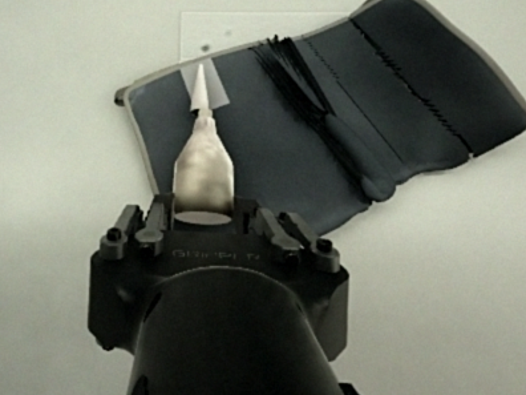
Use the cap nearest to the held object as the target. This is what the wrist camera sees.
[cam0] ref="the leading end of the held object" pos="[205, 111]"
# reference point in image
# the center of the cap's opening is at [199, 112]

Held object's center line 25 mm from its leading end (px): [204, 138]
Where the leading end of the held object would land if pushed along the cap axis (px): [205, 110]

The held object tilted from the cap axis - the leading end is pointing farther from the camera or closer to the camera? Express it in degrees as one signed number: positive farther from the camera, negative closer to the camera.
3.6

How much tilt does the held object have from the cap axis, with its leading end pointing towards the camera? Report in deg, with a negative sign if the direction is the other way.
-3.6

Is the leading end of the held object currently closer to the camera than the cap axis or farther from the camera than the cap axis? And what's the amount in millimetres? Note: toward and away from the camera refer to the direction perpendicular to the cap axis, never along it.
Can't tell exactly from this view: somewhere between 9 mm closer and 2 mm farther. I'd look again from closer, or from another side.

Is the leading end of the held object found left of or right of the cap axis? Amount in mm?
5 mm right

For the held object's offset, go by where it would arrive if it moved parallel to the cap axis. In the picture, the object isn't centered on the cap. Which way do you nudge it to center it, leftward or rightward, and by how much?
Leftward, 5 mm
